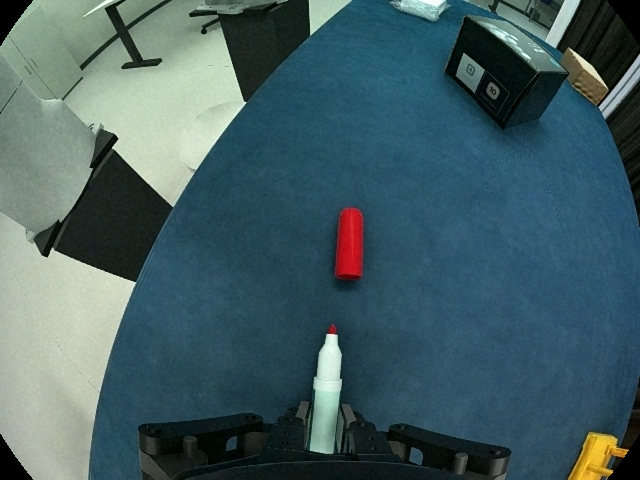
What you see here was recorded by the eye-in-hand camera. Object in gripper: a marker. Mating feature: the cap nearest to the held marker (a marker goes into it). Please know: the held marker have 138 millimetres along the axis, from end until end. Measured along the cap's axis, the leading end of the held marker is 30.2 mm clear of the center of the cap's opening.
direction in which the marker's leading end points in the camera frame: [0.09, -0.93, 0.37]
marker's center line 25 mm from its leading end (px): [329, 363]
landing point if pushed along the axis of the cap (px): [336, 276]
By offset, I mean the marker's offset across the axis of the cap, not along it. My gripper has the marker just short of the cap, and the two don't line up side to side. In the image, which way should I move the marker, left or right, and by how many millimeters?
Right, 7.6 mm
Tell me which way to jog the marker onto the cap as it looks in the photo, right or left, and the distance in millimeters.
Right, 7.6 millimeters
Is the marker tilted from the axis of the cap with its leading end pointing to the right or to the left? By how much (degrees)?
0 degrees
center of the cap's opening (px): [348, 276]
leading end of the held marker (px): [332, 324]
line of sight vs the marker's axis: 87 degrees
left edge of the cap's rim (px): [336, 276]
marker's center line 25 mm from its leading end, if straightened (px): [329, 363]
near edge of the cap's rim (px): [348, 274]
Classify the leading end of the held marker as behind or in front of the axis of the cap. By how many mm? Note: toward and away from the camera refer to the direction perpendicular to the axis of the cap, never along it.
Unclear from this view: somewhere between 9.0 mm in front and 4.0 mm behind. A closer look or another angle would help.
